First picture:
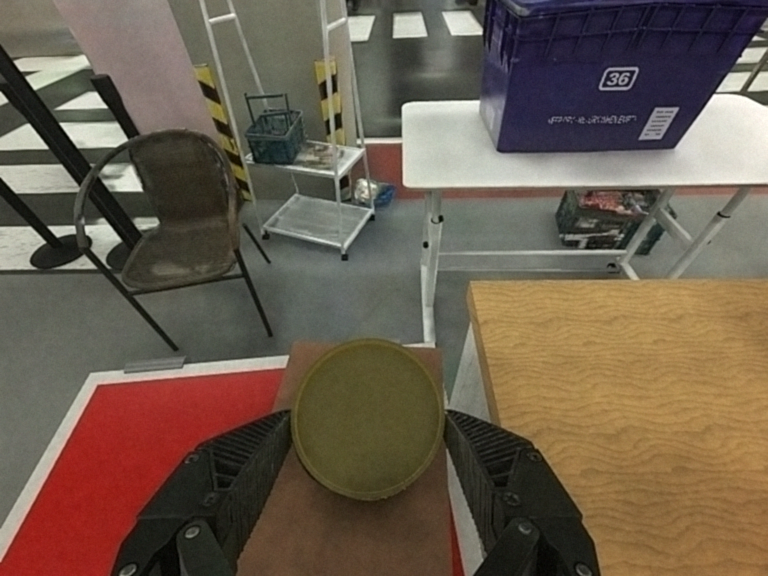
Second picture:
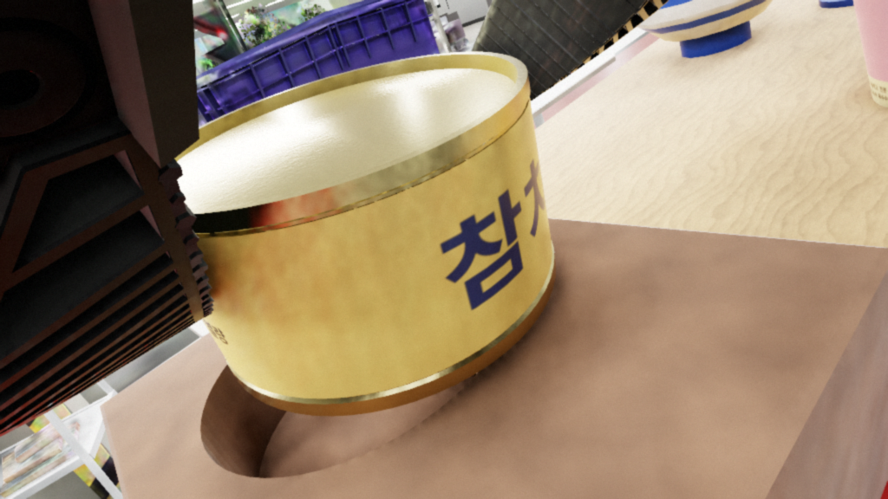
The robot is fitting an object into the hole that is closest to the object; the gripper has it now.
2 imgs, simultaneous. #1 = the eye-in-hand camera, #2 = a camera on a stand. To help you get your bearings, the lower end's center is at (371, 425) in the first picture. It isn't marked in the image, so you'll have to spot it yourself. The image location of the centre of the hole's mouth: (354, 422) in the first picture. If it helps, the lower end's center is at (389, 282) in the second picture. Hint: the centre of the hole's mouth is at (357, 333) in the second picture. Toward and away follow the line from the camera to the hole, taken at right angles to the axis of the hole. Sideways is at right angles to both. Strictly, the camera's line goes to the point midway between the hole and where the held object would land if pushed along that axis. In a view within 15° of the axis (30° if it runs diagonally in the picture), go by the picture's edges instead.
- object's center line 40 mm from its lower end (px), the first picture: (368, 407)
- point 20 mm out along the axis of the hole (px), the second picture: (317, 261)
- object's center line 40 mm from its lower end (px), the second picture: (329, 113)
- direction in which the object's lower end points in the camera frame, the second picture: [0.23, 0.83, 0.51]
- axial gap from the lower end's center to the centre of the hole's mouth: 0.76 cm
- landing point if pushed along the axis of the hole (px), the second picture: (403, 309)
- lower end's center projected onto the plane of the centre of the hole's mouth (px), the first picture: (371, 430)
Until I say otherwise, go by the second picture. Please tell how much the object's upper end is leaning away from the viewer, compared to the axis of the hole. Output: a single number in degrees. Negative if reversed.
-8
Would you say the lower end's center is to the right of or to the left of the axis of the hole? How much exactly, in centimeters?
right, 1.17 cm
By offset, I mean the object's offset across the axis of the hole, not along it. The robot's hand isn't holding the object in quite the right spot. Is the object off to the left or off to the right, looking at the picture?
It's off to the right.
